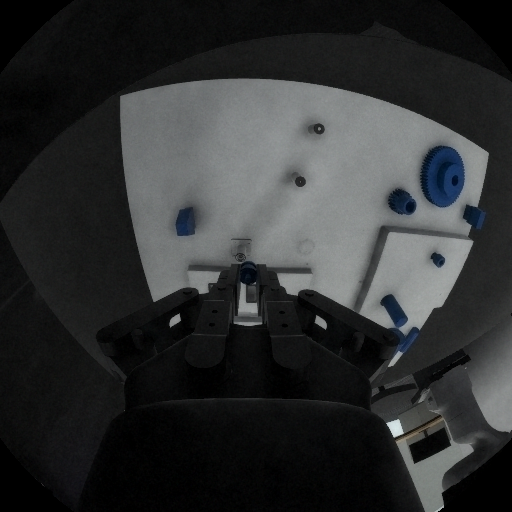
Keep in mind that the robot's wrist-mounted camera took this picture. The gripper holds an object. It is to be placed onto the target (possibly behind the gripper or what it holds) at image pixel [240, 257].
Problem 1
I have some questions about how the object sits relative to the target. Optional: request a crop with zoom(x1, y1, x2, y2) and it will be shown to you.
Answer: zoom(210, 230, 310, 330)
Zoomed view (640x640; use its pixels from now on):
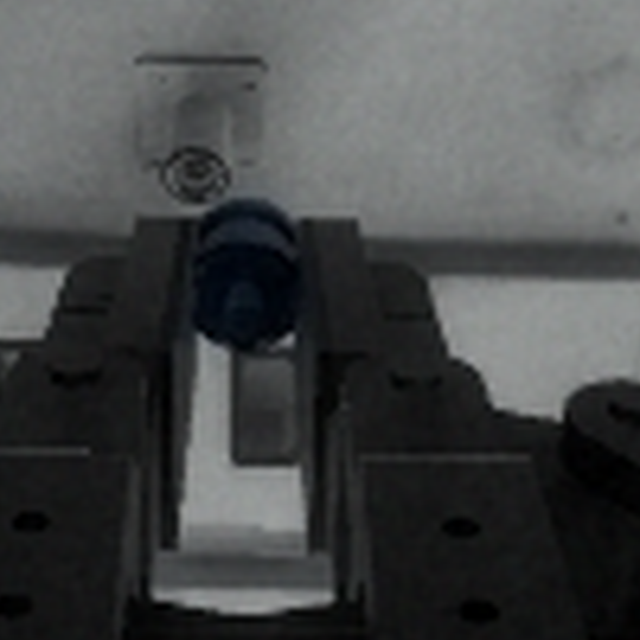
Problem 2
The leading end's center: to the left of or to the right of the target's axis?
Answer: right
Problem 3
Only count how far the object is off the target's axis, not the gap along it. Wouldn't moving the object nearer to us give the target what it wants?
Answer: Yes
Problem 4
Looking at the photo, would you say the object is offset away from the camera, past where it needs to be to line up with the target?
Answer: Yes
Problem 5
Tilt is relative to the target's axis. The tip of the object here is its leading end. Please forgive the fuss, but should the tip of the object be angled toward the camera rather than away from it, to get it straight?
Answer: Yes
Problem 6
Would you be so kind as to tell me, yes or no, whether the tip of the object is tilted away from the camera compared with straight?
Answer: Yes
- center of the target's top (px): (194, 178)
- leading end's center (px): (244, 253)
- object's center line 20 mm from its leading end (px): (243, 314)
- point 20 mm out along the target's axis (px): (185, 267)
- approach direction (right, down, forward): [-0.01, -0.50, 0.86]
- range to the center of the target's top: 17.6 cm
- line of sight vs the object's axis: 19 degrees
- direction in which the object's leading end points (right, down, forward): [-0.03, -0.27, 0.96]
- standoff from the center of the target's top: 12 mm
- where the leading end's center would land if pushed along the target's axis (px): (246, 202)
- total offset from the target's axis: 7 mm
